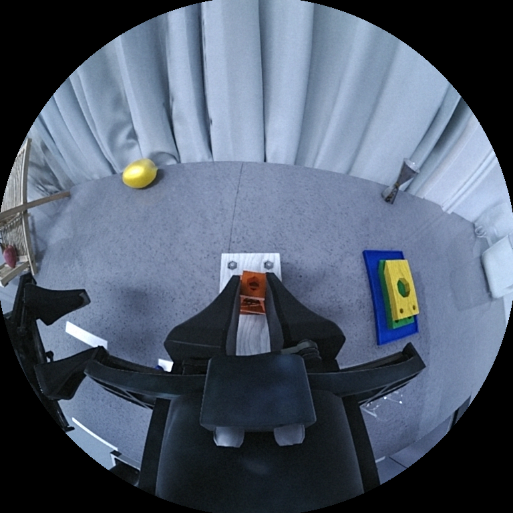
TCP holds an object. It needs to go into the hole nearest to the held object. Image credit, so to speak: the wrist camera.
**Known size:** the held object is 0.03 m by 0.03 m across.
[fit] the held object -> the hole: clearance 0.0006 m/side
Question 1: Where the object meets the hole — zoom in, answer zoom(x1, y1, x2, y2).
zoom(220, 250, 320, 350)
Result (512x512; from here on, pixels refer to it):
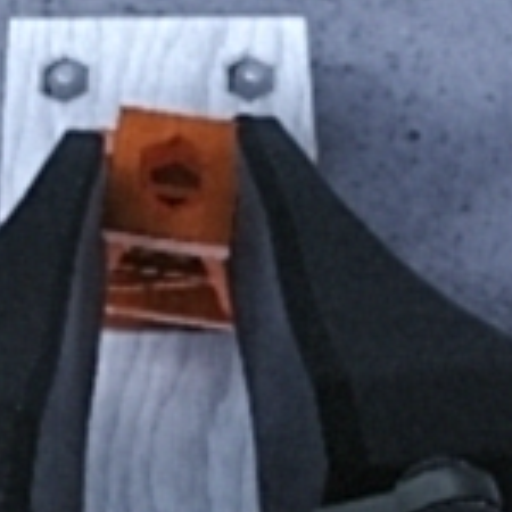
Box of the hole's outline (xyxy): [65, 149, 255, 329]
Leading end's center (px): (171, 234)
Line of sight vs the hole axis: 12°
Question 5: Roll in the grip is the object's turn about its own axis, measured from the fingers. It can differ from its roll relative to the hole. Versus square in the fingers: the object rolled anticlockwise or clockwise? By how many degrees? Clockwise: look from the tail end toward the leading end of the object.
9° clockwise
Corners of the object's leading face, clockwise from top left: (99, 139), (267, 163), (246, 332), (70, 306)
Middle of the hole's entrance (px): (159, 238)
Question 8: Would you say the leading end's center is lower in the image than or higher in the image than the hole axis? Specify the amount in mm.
0.4 mm higher
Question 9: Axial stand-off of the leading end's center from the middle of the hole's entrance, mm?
Unclear when looking along the axis: about 0 to 6 mm. A side view would settle it.
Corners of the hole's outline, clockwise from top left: (68, 150), (248, 149), (255, 328), (65, 329)
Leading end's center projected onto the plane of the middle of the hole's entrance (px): (171, 235)
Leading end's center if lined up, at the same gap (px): (159, 236)
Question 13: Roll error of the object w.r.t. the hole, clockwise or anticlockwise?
Clockwise
